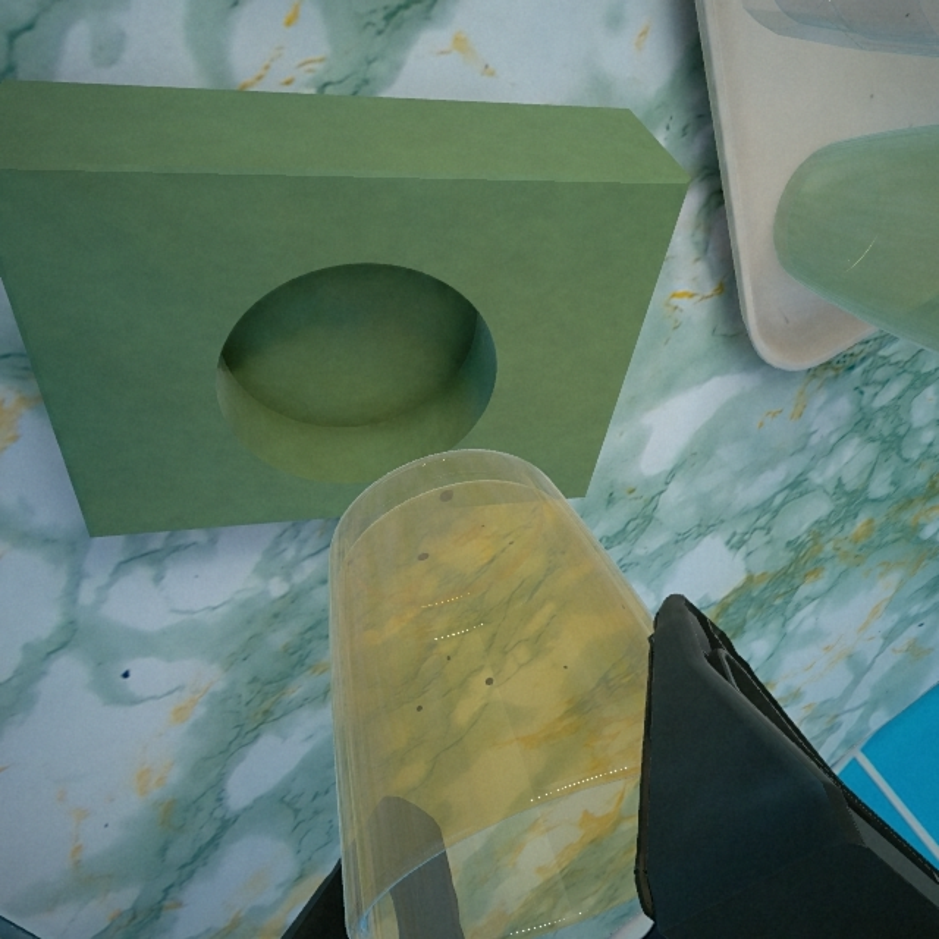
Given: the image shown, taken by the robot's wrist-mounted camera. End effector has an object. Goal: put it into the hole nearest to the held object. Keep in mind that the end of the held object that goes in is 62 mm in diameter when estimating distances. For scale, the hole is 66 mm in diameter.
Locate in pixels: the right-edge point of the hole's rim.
[496, 357]

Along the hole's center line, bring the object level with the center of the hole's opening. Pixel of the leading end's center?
[423, 448]

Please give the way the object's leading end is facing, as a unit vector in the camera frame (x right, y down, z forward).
[-0.29, -0.68, 0.67]

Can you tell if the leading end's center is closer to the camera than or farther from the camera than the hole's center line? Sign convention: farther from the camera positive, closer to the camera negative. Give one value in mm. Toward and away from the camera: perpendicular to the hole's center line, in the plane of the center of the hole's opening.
+25

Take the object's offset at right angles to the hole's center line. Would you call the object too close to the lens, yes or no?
No

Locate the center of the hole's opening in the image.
[362, 386]

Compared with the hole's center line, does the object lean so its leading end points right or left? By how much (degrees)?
4° left

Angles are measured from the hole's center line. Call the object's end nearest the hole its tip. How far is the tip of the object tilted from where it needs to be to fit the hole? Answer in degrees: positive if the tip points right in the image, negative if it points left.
-4°

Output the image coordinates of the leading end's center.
[444, 531]

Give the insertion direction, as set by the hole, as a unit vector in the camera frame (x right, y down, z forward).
[-0.21, -0.71, 0.67]

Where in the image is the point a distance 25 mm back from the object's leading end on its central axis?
[475, 616]
